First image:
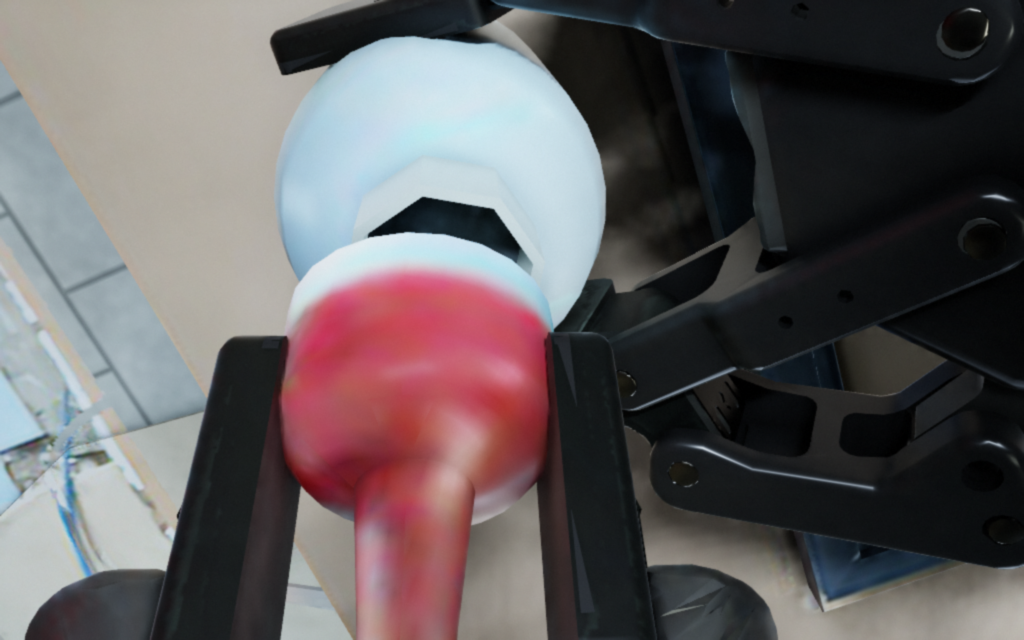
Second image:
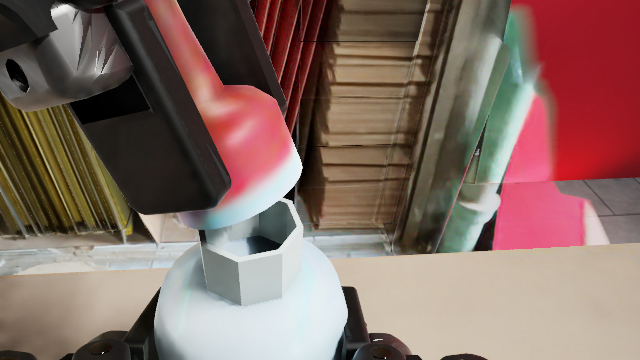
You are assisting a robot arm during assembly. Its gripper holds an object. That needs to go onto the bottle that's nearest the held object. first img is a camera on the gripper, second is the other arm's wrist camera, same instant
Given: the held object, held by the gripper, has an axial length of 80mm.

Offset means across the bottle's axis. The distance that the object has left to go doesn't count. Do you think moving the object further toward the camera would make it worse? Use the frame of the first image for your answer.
No

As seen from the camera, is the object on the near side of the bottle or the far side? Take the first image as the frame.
far

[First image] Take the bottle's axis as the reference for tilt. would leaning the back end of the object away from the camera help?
no

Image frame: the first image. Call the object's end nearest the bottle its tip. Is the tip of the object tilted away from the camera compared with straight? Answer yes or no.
no

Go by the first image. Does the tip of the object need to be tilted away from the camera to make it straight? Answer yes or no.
yes

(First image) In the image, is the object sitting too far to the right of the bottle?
No
